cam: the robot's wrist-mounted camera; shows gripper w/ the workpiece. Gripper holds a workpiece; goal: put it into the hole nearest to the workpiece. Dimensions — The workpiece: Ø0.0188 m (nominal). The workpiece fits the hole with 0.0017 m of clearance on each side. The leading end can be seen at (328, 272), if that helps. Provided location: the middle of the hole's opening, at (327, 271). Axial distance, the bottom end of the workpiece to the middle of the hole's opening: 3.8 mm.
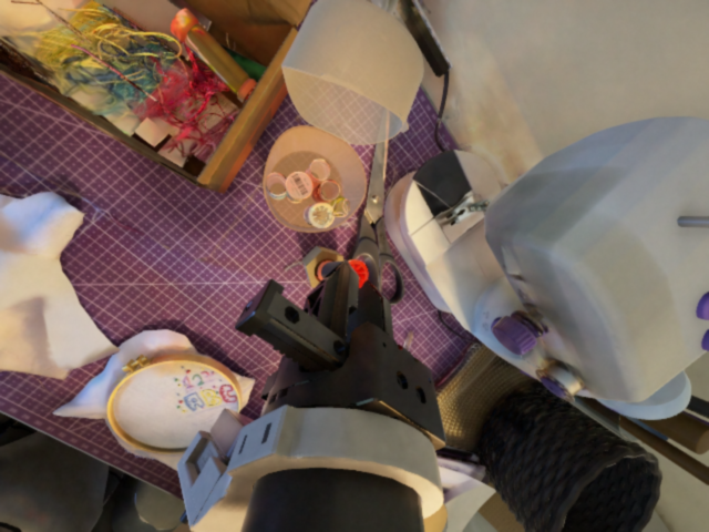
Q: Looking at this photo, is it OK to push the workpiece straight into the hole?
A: Not yet. Tilt the workpiece's tail end 10 deg left and 10 deg toward the bottom of the picture, pivoting on its leading end. Then push it straight in.
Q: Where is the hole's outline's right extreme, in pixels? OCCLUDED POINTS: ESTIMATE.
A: (340, 270)
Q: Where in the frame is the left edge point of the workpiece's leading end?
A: (317, 272)
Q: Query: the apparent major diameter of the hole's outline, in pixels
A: 26 px
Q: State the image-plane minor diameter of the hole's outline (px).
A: 25 px
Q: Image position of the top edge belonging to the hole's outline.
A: (327, 258)
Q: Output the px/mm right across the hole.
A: 1.2
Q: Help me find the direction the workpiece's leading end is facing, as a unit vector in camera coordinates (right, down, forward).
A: [-0.42, 0.00, 0.91]
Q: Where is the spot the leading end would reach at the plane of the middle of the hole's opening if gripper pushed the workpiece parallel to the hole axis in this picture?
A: (327, 271)
